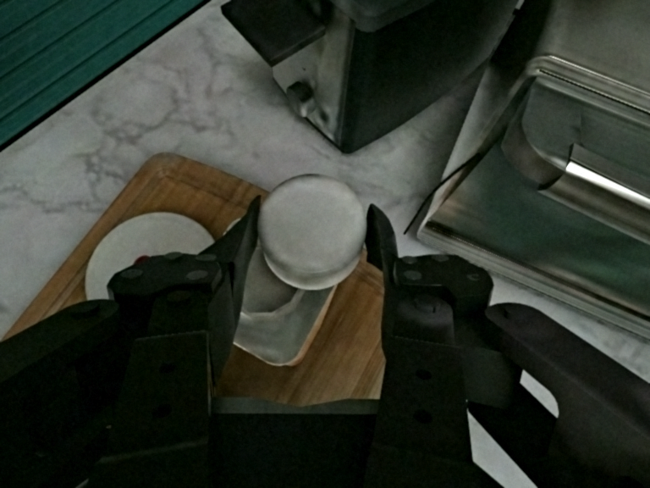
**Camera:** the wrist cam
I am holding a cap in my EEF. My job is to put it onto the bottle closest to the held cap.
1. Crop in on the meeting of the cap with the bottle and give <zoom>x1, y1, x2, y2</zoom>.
<zoom>170, 80, 460, 370</zoom>
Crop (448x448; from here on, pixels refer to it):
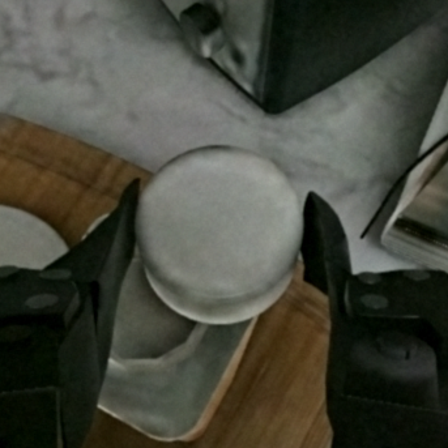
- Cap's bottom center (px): (220, 248)
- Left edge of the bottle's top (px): (72, 308)
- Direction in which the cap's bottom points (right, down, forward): [-0.03, 0.31, 0.95]
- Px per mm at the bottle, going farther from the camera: 3.6
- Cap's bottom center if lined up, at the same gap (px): (140, 294)
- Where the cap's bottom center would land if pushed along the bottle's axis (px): (220, 253)

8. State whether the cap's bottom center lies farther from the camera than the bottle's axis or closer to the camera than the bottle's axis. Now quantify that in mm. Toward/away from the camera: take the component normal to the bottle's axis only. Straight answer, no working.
Farther, 9.2 mm

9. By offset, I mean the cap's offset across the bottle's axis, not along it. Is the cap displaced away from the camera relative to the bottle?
Yes

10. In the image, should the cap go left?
Yes
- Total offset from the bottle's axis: 24.9 mm
